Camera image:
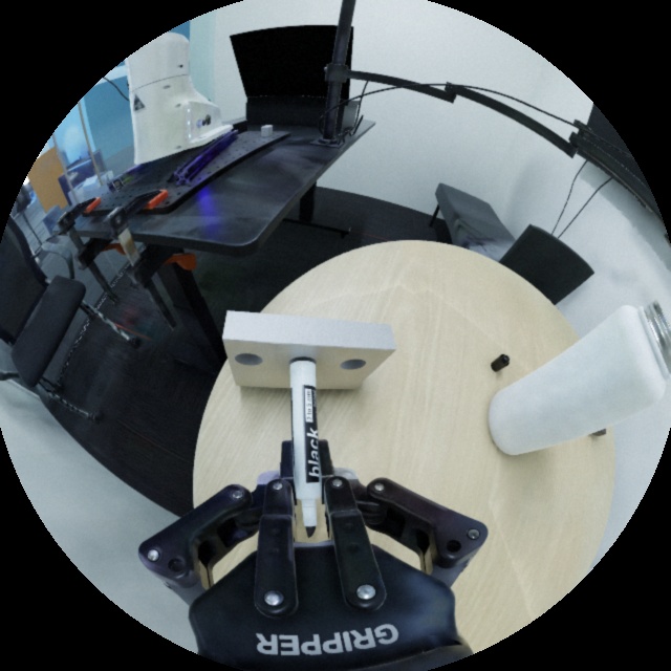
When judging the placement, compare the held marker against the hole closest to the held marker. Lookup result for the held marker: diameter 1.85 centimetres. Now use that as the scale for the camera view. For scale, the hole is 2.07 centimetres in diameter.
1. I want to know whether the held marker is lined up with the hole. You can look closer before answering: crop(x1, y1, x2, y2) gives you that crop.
crop(220, 290, 380, 450)
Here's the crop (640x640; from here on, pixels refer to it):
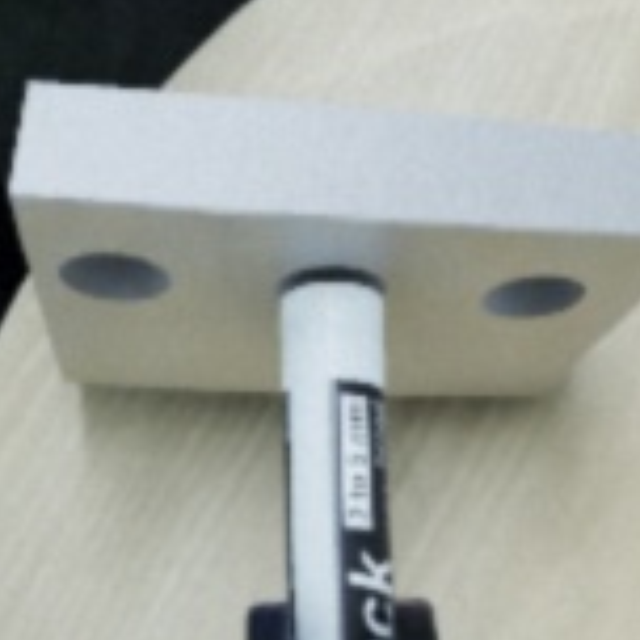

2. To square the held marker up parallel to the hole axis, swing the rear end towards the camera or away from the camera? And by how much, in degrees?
Away, 1°

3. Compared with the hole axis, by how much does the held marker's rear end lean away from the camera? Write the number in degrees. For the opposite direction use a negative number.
-1

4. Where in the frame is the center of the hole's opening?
(330, 290)

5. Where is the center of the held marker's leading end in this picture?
(331, 302)

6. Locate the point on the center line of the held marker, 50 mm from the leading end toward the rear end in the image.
(339, 579)

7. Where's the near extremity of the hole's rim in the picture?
(329, 266)

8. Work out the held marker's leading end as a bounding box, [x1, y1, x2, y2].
[280, 280, 382, 321]

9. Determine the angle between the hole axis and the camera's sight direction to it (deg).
66°

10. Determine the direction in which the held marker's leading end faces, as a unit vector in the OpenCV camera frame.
[-0.07, -0.86, 0.51]

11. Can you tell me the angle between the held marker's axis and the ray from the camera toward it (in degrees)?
66°

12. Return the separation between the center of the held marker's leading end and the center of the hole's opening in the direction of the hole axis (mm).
3.6 mm

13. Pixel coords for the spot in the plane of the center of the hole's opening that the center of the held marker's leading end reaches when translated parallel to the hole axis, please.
(331, 283)

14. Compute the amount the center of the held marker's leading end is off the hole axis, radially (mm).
3.0 mm
